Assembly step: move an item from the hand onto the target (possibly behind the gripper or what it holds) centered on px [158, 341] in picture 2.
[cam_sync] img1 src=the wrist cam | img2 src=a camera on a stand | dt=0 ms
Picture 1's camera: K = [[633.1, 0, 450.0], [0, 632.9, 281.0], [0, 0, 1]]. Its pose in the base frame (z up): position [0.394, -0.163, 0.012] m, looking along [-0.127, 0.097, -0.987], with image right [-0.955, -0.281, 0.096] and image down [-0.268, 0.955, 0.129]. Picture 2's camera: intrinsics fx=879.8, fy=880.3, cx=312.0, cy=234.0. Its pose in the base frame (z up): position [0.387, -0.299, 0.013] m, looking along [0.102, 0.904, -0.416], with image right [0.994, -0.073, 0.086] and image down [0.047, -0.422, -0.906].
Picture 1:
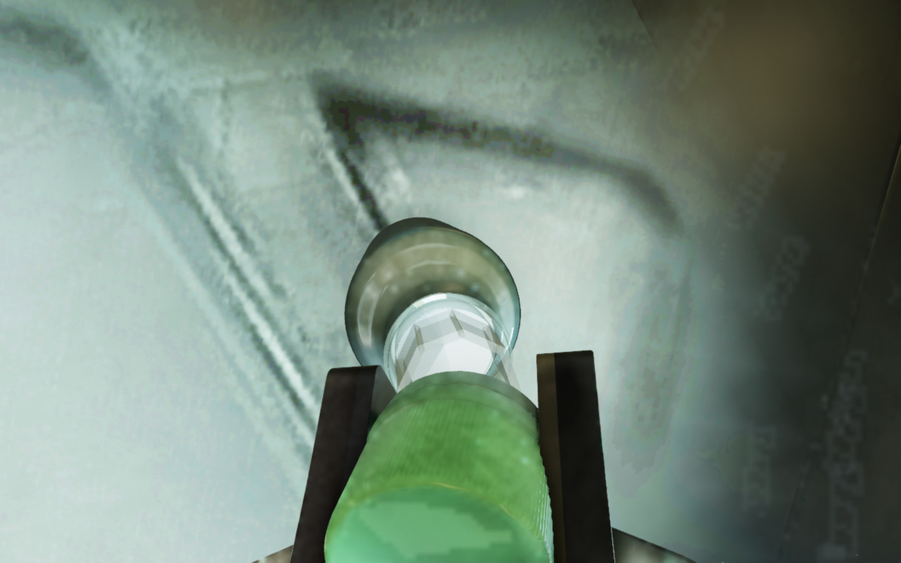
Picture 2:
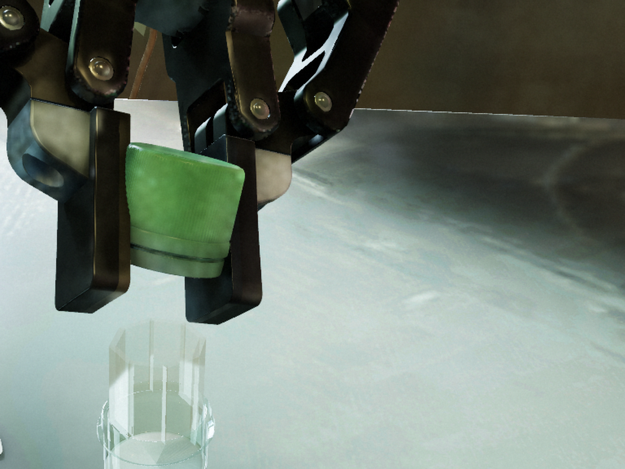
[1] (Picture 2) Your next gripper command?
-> Swing the item's back end 12 degrees to the left and 16 degrees toward the viewer, pivoting on its leading end. Move the item 3 mm toward the viewer. Then push it straight on.
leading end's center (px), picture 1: [465, 449]
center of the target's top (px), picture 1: [459, 391]
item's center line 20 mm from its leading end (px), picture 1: [438, 557]
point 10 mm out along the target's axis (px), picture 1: [467, 410]
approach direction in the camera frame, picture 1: [-0.10, -0.13, 0.99]
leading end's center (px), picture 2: [162, 261]
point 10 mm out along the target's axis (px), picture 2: [159, 300]
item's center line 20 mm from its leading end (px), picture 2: [184, 168]
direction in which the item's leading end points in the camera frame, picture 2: [-0.24, 0.96, 0.11]
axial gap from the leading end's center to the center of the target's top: 18 mm
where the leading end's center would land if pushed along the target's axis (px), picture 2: [161, 333]
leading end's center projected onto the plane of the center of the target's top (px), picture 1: [452, 408]
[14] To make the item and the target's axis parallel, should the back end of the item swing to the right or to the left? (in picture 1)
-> right
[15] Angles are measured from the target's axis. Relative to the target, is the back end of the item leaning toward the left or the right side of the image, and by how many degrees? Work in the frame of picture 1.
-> Toward the left side, 18 degrees
